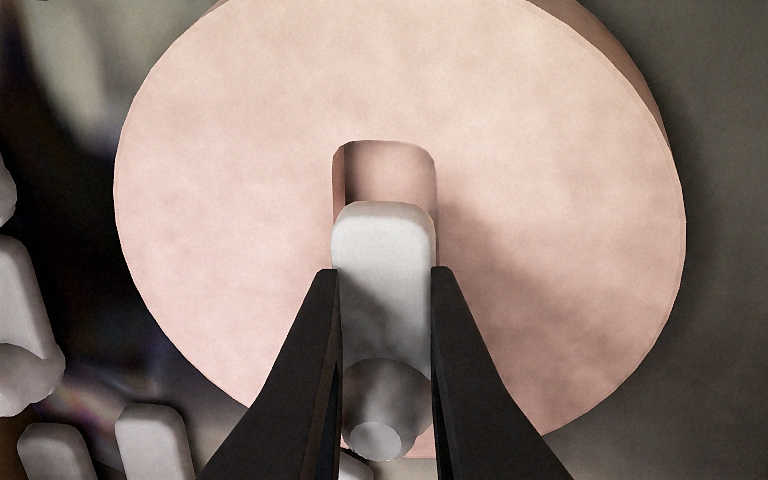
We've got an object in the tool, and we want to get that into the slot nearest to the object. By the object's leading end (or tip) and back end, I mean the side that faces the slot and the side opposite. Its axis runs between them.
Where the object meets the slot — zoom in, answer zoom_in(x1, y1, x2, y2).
zoom_in(180, 40, 580, 440)
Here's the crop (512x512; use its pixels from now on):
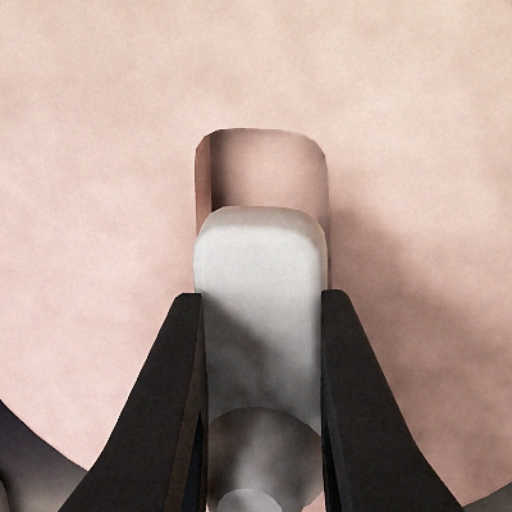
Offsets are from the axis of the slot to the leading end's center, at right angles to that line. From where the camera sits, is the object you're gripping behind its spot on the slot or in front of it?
Behind
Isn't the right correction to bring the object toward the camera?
Yes
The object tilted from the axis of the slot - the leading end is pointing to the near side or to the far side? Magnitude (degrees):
Far side, 2°
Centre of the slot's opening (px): (264, 276)
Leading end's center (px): (268, 347)
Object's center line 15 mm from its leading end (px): (251, 413)
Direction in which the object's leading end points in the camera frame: [0.16, -0.50, 0.85]
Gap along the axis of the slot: 13.9 mm
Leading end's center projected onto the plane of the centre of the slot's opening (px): (282, 292)
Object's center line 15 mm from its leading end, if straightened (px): (251, 416)
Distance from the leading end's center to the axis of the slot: 3.9 mm
